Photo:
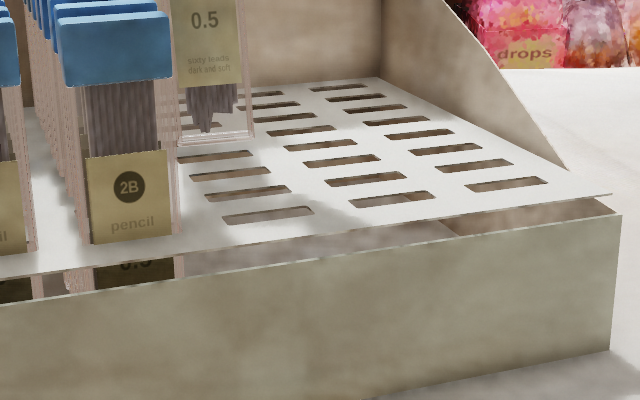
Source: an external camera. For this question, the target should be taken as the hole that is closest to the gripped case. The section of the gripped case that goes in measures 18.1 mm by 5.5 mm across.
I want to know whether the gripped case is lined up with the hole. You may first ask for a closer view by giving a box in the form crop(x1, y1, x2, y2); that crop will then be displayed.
crop(90, 0, 360, 270)
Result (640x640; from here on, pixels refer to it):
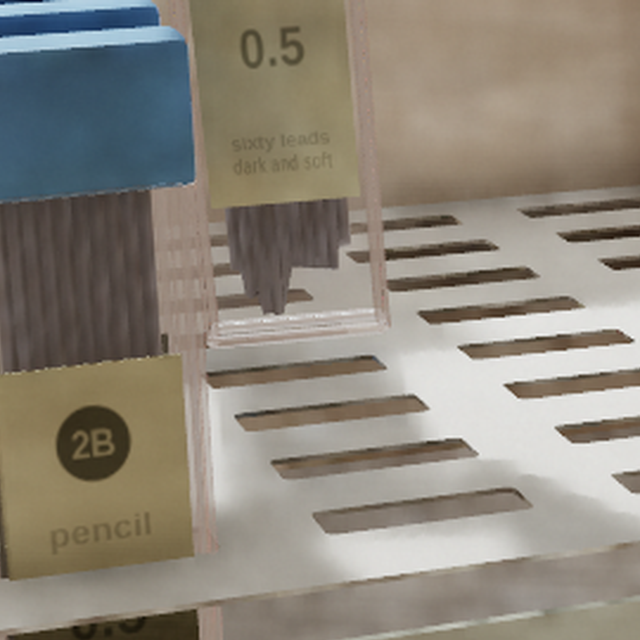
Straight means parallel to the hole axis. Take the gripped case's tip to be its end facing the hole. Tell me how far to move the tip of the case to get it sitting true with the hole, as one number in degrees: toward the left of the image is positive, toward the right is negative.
2.8°
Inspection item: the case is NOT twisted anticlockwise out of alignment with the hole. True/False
True
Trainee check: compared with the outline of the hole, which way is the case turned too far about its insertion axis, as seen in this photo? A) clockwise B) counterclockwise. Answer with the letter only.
A
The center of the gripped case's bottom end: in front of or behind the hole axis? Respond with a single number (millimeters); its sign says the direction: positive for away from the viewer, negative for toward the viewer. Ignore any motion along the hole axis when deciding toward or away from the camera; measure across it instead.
4
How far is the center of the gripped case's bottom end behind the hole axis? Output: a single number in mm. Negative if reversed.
4
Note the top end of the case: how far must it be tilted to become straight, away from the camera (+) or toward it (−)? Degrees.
5.6°
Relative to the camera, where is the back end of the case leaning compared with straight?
Toward the camera
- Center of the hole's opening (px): (294, 371)
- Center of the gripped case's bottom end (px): (298, 333)
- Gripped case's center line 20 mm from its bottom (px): (279, 137)
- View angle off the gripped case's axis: 68.8 deg
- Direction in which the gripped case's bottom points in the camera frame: [0.04, 0.90, 0.42]
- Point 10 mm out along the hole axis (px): (290, 271)
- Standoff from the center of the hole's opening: 3 mm
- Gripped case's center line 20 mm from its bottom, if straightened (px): (289, 132)
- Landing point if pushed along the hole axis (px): (299, 358)
